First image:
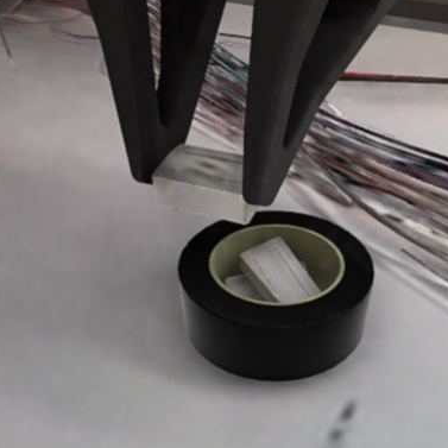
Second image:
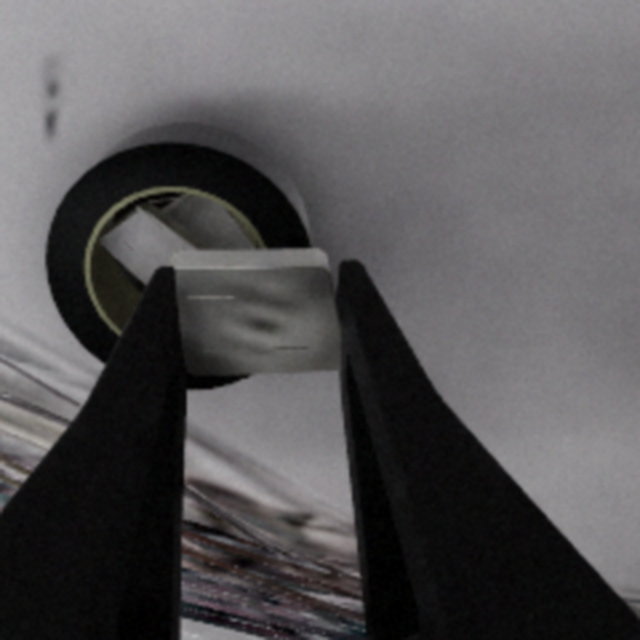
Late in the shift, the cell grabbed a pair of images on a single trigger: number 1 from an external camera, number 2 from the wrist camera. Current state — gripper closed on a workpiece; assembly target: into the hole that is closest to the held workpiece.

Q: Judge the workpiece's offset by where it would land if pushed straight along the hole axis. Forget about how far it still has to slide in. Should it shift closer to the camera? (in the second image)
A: No

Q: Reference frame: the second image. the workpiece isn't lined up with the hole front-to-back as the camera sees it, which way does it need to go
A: back, away from the camera

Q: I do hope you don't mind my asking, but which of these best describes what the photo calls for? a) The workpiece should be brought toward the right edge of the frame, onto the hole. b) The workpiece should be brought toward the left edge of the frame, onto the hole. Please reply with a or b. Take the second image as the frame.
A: b

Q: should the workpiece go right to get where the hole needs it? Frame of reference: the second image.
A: no

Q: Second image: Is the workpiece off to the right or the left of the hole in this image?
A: The right
